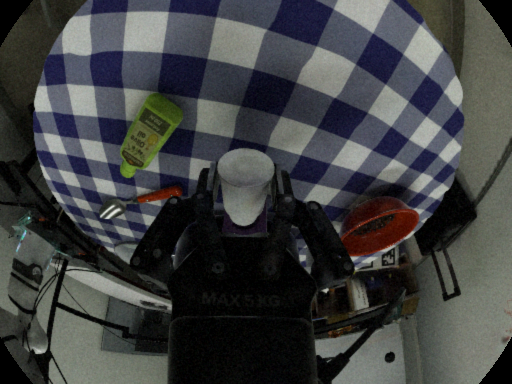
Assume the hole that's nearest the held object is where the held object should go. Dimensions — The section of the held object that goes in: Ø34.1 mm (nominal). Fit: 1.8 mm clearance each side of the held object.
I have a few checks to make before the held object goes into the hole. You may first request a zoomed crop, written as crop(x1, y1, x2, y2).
crop(190, 130, 350, 290)
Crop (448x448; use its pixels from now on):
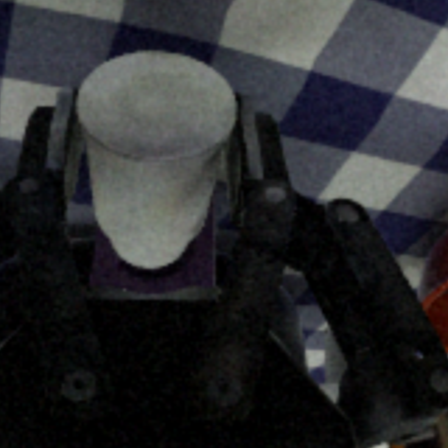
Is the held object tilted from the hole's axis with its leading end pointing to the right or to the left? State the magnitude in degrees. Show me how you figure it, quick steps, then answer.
Leading end at [149, 238]
50 mm back along its center line: [154, 148]
If it were straight, that would be at [128, 148]
The difference has a component of 25.2 px to the right
At about 3.22 px/mm, that's 25.2 / 3.22 = 7.8 mm
Its back end leans asin(7.8 / 50) = 9° that way, so its leading end points to the left
=> Left, 9°
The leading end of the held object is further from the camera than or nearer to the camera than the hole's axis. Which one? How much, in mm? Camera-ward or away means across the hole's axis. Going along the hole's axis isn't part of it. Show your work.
Leading end at [149, 238], hole at [154, 243]
Gap along the axis ≈ 36.5 mm
Pushed straight in, it lands at [160, 285]
Its miss has a component of 41.4 px nearer to the camera
Scale that way ≈ 1.91 px/mm
Offset = 41.4 / 1.91 = 21.7 mm
=> Nearer, 21.7 mm
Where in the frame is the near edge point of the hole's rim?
[162, 278]
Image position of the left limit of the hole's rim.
[113, 252]
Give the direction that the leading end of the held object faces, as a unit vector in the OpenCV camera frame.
[-0.08, 0.65, 0.76]
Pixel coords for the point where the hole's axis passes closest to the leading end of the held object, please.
[143, 194]
